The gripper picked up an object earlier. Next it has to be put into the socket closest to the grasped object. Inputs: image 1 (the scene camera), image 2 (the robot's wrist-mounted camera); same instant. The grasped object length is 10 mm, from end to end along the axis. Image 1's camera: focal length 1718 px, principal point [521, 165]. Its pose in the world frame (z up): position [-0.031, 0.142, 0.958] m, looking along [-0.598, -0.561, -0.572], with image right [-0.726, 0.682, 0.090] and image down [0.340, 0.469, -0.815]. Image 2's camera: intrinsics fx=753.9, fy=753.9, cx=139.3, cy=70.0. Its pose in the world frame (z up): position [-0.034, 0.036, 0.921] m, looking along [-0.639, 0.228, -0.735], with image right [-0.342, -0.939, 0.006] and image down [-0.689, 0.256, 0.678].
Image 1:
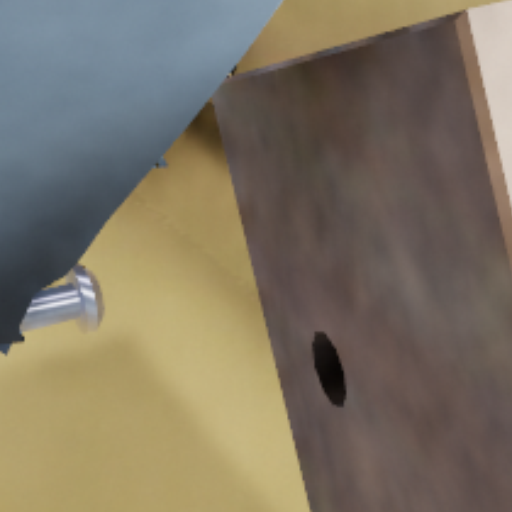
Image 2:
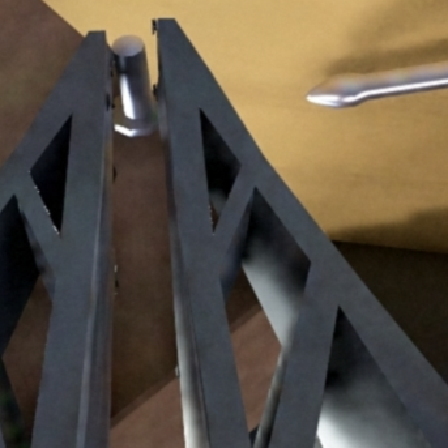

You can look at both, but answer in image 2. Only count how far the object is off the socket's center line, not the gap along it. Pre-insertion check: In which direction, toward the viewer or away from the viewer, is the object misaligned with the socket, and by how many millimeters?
Toward the viewer, 8.4 mm
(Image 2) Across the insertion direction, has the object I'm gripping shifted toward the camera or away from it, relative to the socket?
It has shifted toward the camera.
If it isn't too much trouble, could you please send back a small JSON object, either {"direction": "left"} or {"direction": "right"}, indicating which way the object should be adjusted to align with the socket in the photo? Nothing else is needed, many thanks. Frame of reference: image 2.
{"direction": "left"}
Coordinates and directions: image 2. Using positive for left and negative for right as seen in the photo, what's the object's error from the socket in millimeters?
-6.3 mm
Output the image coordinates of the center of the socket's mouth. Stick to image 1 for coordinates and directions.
[329, 369]
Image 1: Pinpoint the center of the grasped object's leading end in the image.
[99, 294]
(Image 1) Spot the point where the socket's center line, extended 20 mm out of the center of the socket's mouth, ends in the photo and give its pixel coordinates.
[80, 445]
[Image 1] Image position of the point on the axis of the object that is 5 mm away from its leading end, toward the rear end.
[33, 310]
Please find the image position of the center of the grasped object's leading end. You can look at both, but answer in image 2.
[140, 121]
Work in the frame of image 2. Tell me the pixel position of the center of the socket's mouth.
[89, 176]
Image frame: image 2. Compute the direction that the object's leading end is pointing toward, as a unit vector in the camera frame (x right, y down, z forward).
[0.11, 0.72, 0.68]
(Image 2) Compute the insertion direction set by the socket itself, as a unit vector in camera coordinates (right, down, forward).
[0.12, 0.73, 0.67]
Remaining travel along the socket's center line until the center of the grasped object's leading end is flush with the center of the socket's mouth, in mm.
15.6 mm
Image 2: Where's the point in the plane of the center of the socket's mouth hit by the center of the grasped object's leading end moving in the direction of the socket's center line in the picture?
[159, 222]
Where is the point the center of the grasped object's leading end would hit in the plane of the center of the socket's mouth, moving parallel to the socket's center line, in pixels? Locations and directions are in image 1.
[289, 243]
